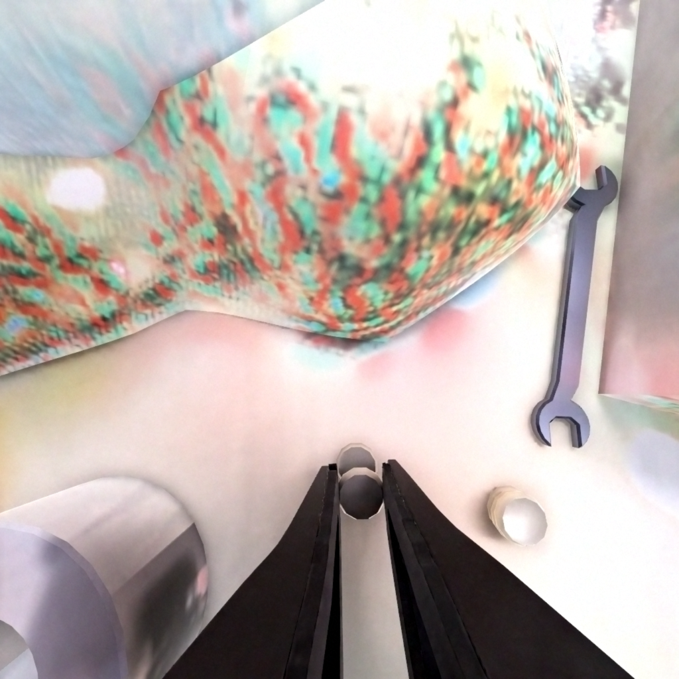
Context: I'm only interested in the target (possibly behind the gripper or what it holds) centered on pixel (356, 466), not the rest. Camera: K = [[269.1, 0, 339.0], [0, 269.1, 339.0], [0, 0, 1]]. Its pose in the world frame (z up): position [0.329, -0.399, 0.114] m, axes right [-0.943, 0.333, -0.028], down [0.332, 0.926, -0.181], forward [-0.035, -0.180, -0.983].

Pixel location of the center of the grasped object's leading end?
(360, 490)

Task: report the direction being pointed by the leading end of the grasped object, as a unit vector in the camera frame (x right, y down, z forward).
[0.03, 0.07, 1.00]

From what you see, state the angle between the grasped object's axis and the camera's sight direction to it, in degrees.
25

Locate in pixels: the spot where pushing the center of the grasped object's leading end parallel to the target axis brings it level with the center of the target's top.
(359, 481)

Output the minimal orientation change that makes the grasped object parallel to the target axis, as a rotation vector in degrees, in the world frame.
[6, -2, 0]

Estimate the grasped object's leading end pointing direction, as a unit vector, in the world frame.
[-0.04, -0.11, -0.99]

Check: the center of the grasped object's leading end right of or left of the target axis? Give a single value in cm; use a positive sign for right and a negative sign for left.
+0.02

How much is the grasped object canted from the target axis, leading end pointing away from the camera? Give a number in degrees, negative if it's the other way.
-6

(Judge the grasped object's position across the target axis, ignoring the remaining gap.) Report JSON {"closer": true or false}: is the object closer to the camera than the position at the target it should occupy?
{"closer": false}

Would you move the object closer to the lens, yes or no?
Yes

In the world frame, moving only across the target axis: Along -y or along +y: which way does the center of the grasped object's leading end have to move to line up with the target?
-y

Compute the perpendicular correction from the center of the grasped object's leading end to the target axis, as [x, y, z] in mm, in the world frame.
[-0.9, -5.3, 0.0]

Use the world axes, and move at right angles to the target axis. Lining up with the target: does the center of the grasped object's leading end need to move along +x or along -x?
-x
